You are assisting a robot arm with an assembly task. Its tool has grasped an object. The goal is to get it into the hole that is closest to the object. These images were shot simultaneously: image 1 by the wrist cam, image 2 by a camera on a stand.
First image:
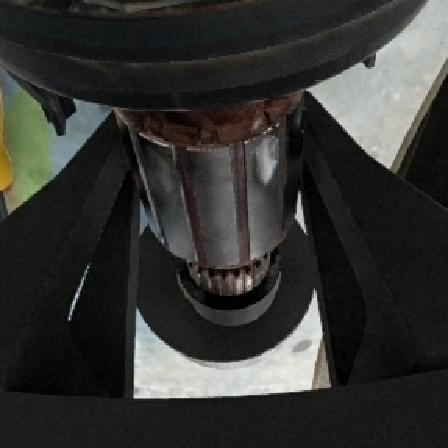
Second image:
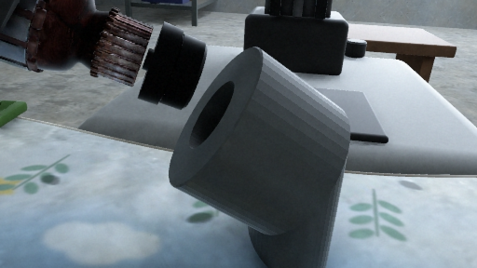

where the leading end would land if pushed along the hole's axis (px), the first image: (232, 294)
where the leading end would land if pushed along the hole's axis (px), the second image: (222, 95)
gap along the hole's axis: 12 mm

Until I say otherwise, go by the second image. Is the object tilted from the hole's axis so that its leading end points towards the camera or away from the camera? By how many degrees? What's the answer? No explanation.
towards, 3 deg
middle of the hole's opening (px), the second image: (210, 114)

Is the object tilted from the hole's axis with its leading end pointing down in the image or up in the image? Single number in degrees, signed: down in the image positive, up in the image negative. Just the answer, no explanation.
-12
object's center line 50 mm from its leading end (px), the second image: (53, 23)
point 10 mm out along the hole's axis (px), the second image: (188, 100)
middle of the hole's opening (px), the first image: (222, 271)
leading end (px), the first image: (231, 287)
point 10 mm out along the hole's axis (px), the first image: (221, 264)
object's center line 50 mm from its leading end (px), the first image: (221, 202)

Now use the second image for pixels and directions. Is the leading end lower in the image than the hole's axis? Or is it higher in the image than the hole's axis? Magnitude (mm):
higher, 8 mm
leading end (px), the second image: (195, 77)
